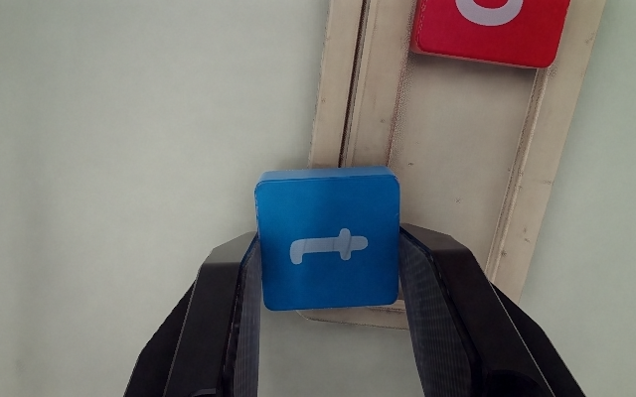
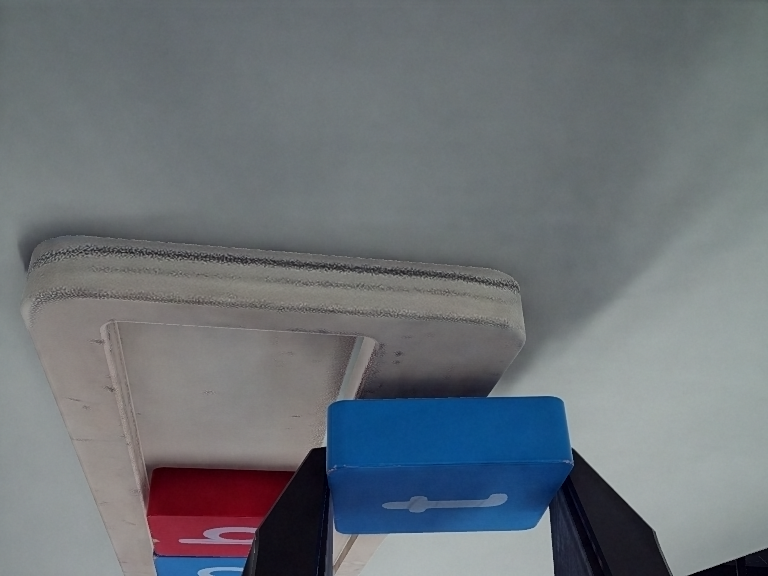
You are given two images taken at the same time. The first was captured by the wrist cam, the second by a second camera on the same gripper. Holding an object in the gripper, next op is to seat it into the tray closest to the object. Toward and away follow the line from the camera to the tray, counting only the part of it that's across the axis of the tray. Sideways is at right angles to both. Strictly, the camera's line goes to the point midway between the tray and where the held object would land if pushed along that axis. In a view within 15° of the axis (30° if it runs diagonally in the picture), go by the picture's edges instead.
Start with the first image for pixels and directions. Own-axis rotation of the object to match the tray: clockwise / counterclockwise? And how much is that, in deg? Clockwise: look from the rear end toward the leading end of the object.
10° clockwise
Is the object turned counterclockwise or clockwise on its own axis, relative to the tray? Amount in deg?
10° counterclockwise
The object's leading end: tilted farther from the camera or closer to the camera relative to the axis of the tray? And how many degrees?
0°
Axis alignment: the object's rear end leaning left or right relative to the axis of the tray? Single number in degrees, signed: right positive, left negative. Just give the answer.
0
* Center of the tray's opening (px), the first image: [449, 194]
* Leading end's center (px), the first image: [327, 231]
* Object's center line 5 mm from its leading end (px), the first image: [328, 239]
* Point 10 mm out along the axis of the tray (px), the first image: [462, 205]
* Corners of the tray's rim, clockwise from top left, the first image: [409, 45], [549, 65], [482, 318], [362, 305]
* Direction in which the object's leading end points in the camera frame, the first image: [-0.03, -0.29, 0.96]
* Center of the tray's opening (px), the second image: [236, 431]
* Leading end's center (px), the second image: [438, 441]
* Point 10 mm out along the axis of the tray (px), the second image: [231, 493]
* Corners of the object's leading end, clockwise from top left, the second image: [326, 398], [567, 394], [528, 474], [335, 478]
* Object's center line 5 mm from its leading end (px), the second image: [440, 473]
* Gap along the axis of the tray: 5 mm
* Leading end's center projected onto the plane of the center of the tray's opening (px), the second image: [436, 410]
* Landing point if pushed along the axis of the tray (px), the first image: [326, 224]
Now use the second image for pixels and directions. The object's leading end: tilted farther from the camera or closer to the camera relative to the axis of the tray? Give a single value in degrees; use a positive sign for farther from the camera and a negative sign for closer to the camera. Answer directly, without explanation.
0
